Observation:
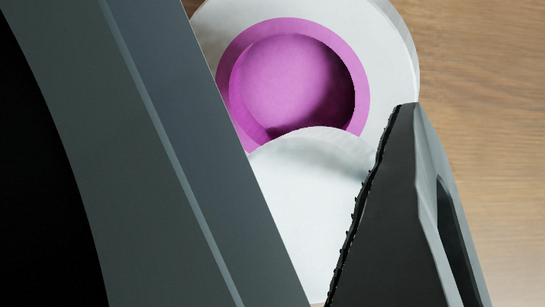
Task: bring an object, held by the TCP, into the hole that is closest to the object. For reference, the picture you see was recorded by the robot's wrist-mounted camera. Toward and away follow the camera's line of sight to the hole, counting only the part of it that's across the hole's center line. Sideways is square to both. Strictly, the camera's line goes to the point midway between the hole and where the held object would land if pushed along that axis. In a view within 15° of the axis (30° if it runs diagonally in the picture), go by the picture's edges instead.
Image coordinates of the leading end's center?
[321, 202]

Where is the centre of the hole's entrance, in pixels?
[291, 96]

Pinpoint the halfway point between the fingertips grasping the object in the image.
[316, 182]

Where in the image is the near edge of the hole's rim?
[319, 40]

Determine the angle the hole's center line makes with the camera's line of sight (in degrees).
22°

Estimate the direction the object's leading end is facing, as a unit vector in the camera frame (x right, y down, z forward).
[0.22, -0.10, 0.97]

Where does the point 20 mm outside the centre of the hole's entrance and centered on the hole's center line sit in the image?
[270, 124]

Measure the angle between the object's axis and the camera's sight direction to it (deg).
19°

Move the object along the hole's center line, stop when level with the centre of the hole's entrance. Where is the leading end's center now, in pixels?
[347, 138]

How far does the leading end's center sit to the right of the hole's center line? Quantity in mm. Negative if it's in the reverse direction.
16.7

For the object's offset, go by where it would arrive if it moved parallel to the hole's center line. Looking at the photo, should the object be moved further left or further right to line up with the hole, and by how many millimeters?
Further left, 16.7 mm

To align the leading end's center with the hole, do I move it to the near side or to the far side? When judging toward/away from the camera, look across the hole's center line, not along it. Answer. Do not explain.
Near side

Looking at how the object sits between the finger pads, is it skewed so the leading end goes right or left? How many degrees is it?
0°

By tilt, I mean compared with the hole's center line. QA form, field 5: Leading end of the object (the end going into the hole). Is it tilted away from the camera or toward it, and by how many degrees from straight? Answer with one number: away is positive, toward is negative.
10°
